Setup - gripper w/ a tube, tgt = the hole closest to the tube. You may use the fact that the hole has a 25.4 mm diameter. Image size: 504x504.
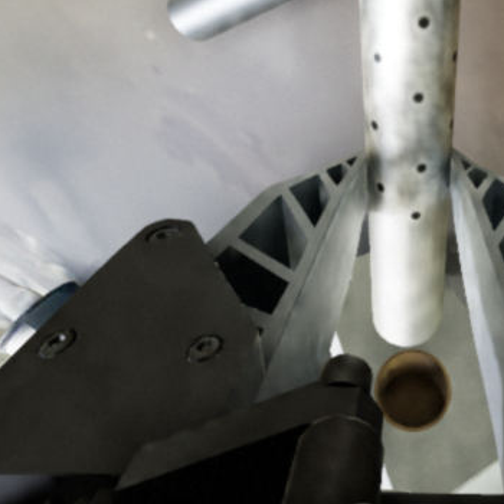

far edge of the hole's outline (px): (414, 352)
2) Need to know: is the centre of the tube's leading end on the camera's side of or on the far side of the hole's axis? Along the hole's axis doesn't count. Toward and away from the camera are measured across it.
far side
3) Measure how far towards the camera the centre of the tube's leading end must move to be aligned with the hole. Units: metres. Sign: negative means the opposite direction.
+0.0032
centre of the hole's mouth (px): (413, 387)
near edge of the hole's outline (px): (411, 427)
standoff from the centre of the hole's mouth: 0.0352 m
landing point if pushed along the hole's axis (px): (405, 377)
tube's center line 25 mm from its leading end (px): (408, 257)
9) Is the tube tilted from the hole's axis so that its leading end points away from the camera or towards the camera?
towards
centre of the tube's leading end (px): (407, 314)
